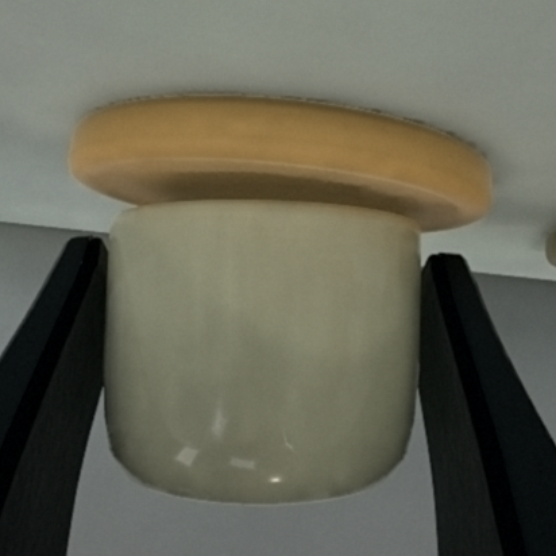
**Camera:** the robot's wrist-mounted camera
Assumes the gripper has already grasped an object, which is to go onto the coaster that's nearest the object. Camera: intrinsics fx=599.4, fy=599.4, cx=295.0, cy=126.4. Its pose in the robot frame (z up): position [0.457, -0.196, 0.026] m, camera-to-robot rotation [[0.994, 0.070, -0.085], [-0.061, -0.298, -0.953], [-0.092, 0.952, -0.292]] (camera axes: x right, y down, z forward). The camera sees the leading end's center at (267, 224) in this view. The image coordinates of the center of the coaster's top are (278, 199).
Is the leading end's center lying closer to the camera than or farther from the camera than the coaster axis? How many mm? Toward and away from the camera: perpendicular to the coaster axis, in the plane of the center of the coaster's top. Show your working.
Leading end at (267, 224), coaster at (278, 199)
Gap along the axis ≈ 4.3 mm
Pushed straight on, it lands at (270, 201)
Its miss has a component of 3.0 px farther from the camera
Scale that way ≈ 0.93 px/mm
Offset = 3.0 / 0.93 = 3.2 mm
Answer: 3.2 mm farther
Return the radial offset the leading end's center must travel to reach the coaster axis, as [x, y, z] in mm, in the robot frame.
[1.9, 3.0, 0.0]
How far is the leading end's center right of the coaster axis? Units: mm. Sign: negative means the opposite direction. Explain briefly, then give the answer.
Leading end at (267, 224), coaster at (278, 199)
Gap along the axis ≈ 4.3 mm
Pushed straight on, it lands at (270, 201)
Its miss has a component of 8.6 px left
Scale that way ≈ 5.43 px/mm
Offset = 8.6 / 5.43 = 1.6 mm
Answer: -1.6
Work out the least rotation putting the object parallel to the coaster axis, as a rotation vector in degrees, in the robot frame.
[-1, -4, 0]
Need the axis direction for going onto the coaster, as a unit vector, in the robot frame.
[0.00, 0.00, -1.00]
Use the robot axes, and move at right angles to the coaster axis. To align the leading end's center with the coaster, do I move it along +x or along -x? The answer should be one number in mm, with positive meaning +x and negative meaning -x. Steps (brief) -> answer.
Move right ≈ 1.6 mm, along [0.99, -0.11, 0.00]
Move farther from the camera ≈ -3.2 mm, along [-0.11, -0.99, 0.00]
x: 1.6 × 0.99 + -3.2 × -0.11 = 1.9 mm
Answer: 1.9
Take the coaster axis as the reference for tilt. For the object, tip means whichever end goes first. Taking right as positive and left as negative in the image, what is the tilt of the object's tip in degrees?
-4°
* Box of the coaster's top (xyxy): [69, 142, 490, 230]
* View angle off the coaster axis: 80 deg
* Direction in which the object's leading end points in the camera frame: [0.03, -0.96, 0.29]
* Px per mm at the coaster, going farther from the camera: 1.0
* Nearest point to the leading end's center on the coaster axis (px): (276, 222)
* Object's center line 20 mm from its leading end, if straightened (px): (255, 338)
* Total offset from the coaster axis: 3.6 mm
